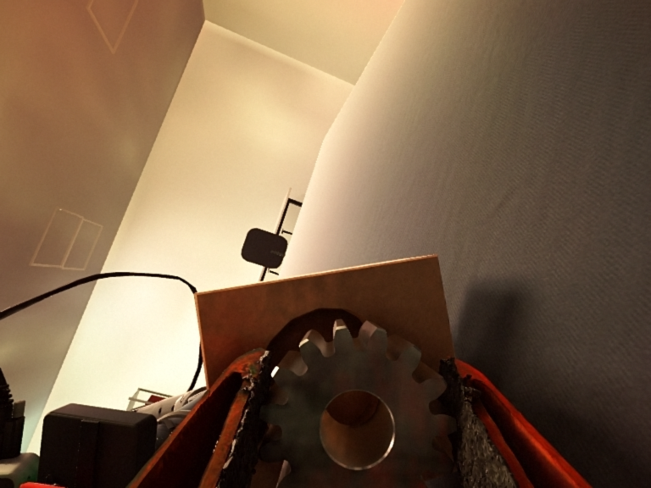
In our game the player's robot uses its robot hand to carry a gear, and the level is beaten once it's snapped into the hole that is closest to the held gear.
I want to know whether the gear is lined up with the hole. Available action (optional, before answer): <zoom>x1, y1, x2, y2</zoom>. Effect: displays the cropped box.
<zoom>160, 148, 500, 488</zoom>
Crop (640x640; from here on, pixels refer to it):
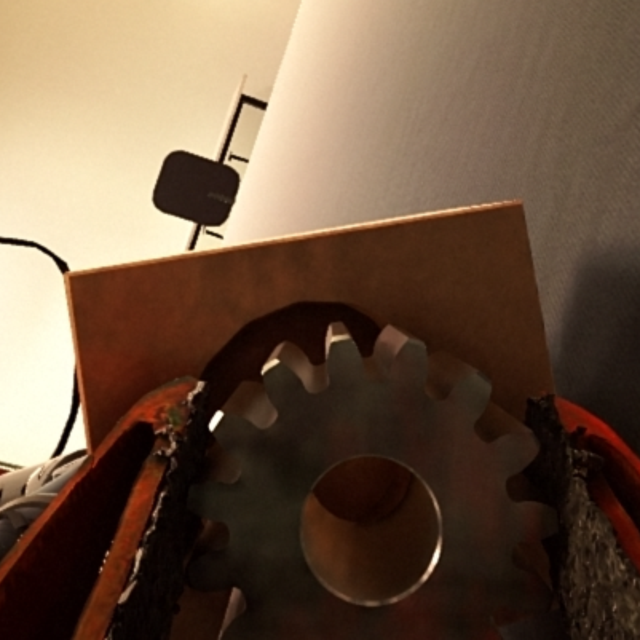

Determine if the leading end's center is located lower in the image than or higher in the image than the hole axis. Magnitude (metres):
Lower, 0.0023 m

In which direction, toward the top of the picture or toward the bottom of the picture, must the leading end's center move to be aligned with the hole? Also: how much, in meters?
Up, 0.0023 m

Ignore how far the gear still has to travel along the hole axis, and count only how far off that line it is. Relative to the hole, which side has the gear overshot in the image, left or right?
Right

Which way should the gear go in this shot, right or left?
It should go left.

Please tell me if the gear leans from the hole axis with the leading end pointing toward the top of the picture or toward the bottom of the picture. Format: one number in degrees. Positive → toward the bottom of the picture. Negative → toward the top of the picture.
2

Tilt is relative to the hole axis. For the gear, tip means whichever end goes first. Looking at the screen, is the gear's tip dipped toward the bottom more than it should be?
Yes

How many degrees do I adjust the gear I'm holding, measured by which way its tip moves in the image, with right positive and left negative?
-14°

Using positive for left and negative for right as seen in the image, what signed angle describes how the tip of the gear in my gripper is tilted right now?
-14°
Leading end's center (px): (358, 467)
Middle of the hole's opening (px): (320, 438)
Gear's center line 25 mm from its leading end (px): (370, 528)
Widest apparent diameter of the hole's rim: 284 px
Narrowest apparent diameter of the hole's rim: 259 px
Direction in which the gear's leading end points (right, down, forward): [0.02, 0.14, 0.99]
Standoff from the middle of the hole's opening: 0.0079 m
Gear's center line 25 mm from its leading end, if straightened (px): (424, 536)
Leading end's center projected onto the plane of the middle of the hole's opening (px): (344, 451)
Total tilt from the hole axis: 14°
